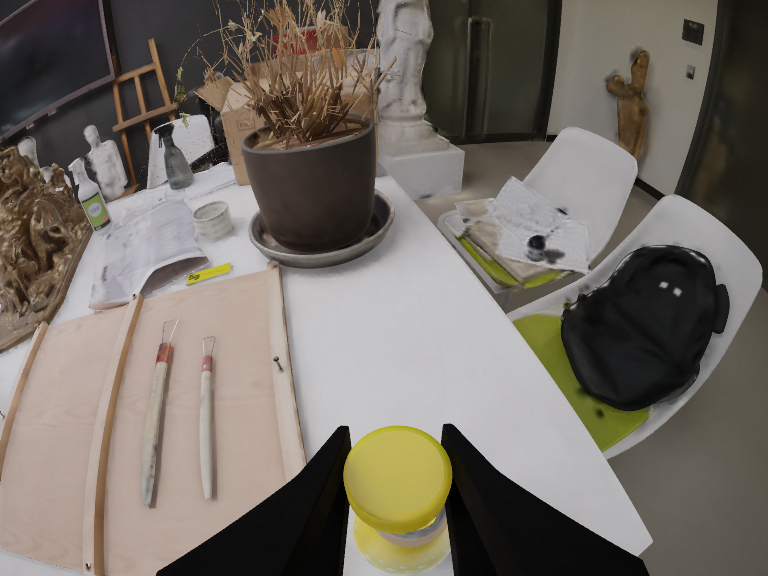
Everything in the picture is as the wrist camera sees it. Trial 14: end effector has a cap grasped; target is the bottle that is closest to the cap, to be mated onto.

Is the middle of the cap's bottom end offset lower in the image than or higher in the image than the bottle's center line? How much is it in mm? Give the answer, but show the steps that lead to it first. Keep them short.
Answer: Bottom at x=397, y=487, bottle at x=412, y=502
Gap along the axis ≈ 17.4 mm
Pushed straight on, it lands at x=396, y=497
Its miss has a component of 5.3 px toward the top of the picture
Scale that way ≈ 2.58 px/mm
Offset = 5.3 / 2.58 = 2.1 mm
Answer: 2.1 mm higher
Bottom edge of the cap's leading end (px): x=397, y=534
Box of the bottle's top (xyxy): [376, 470, 447, 535]
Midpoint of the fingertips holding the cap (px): x=396, y=439
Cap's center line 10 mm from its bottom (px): x=397, y=478
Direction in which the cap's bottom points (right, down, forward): [0.02, 0.75, 0.66]
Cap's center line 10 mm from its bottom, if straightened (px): x=397, y=479
